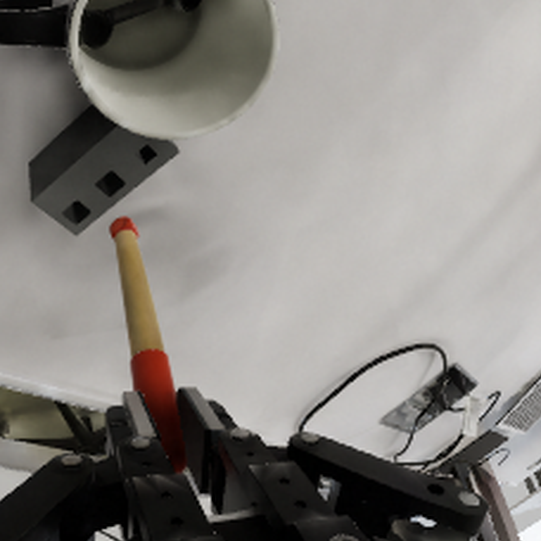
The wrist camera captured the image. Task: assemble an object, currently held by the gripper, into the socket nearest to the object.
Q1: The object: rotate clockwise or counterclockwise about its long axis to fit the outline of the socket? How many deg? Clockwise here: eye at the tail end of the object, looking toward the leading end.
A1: Hard to tell from this view: somewhere between 6 degrees clockwise and 24 degrees counterclockwise. I'd look again from closer, or from another side.
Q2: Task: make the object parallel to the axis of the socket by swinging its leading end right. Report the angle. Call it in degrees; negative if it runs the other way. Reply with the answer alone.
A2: -3
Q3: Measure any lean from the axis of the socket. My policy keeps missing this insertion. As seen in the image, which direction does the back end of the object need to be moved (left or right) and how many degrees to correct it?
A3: Right, 3 degrees
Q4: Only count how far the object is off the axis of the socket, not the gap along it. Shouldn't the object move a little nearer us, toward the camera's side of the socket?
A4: Yes
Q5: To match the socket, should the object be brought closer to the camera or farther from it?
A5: Closer
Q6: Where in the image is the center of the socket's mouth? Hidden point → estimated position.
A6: (110, 184)
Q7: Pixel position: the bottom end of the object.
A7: (122, 223)
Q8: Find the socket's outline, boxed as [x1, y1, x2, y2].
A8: [94, 169, 126, 198]
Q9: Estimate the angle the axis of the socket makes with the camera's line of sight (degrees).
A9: 32 degrees
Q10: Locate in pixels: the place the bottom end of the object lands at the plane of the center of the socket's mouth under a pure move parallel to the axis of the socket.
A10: (113, 195)
